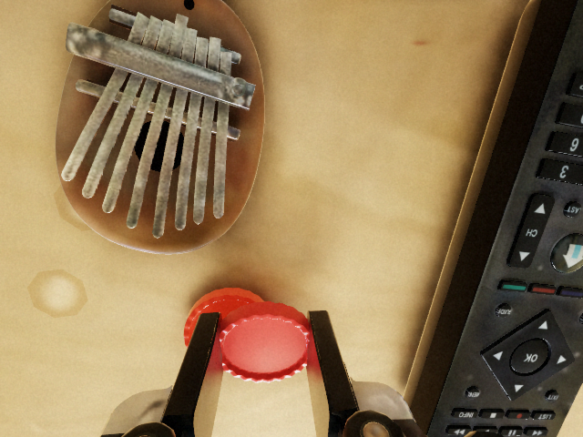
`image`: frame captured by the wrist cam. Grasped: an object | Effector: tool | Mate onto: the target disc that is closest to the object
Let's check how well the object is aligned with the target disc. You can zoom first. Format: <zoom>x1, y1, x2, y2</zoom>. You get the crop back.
<zoom>110, 180, 360, 430</zoom>
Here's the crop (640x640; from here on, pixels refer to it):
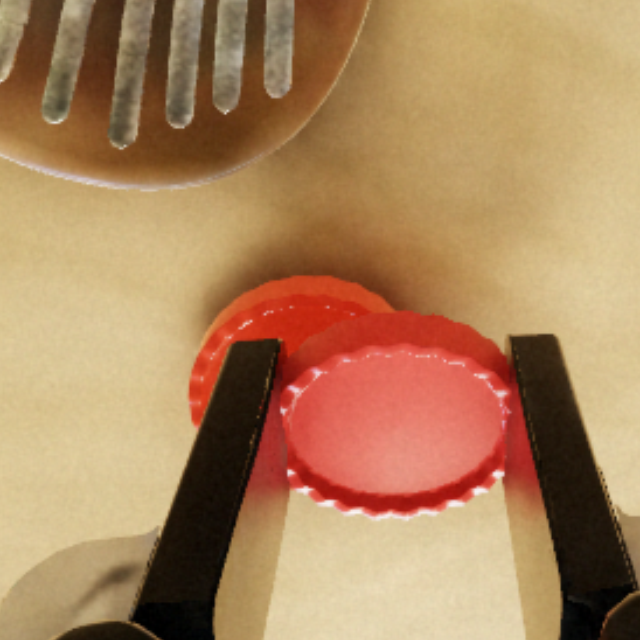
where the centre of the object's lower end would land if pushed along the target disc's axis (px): [395, 366]
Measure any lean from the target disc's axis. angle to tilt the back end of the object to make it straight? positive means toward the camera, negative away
+13°
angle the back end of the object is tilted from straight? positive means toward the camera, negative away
-13°
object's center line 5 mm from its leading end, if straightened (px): [399, 425]
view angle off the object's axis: 49°
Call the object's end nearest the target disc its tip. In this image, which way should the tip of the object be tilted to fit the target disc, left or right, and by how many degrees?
Left, 3 degrees
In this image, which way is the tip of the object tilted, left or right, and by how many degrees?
Right, 3 degrees
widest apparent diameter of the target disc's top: 234 px
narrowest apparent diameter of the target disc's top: 196 px
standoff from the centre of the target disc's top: 7 mm
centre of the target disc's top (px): [305, 398]
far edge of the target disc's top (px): [304, 494]
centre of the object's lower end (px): [397, 400]
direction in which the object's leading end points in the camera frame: [-0.06, -0.47, 0.88]
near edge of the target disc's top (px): [307, 294]
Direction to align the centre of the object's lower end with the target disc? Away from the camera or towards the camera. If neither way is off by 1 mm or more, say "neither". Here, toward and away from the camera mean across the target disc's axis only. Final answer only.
away
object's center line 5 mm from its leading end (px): [396, 432]
